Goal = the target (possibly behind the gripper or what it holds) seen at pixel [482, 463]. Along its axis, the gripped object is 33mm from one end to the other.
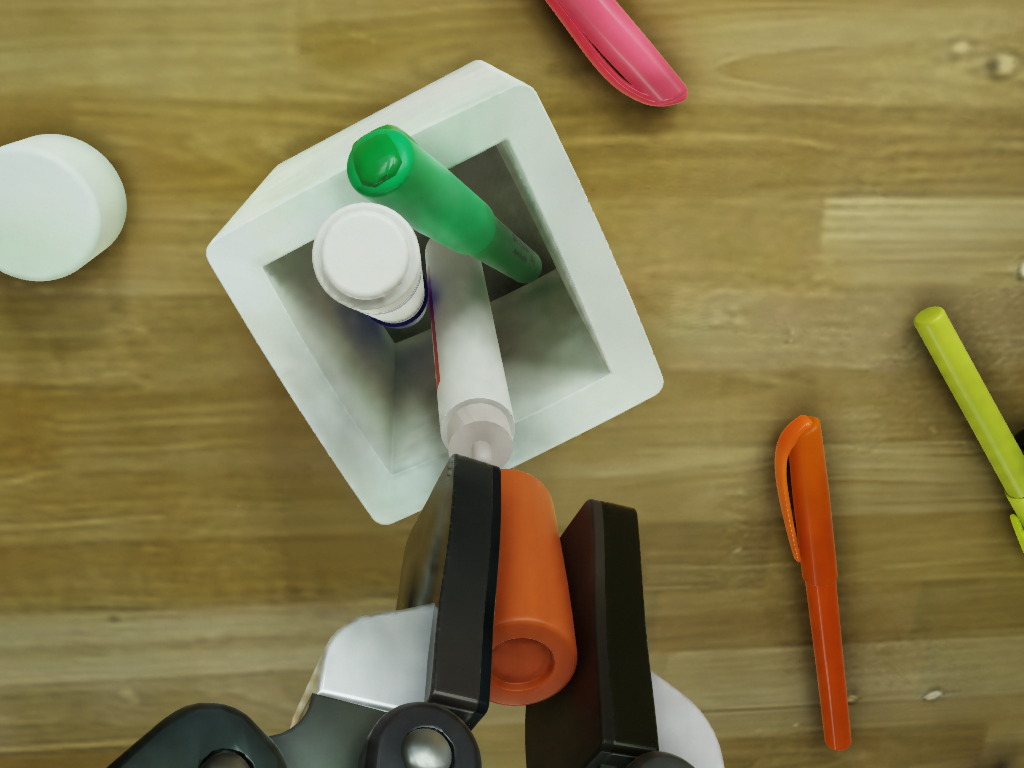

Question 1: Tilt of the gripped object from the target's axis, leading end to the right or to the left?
right
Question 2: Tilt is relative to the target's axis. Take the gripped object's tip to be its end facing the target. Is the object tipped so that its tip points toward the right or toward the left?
Its tip points toward the right.
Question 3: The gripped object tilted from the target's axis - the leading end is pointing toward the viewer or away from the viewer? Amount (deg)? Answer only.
6 degrees toward
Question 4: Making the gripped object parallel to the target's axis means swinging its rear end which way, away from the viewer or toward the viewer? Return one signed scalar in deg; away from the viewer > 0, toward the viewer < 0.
-6
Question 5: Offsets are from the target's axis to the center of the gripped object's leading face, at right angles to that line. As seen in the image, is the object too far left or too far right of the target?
Too far right
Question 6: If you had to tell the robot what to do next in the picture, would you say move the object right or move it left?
I'd say move it left.
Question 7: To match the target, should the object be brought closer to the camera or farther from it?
Farther
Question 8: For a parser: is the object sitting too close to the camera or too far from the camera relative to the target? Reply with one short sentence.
It is too close to the camera.
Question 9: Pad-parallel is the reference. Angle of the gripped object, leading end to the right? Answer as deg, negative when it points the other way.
0
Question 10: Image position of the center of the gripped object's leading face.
(502, 511)
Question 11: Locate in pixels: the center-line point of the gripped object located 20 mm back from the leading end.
(511, 596)
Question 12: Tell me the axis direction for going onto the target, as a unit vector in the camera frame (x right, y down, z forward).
[-0.10, -0.36, 0.93]
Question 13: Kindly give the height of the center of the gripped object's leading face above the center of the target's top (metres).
0.0236
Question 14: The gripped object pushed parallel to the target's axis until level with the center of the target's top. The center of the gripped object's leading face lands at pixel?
(490, 446)
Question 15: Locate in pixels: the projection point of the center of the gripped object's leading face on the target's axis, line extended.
(493, 530)
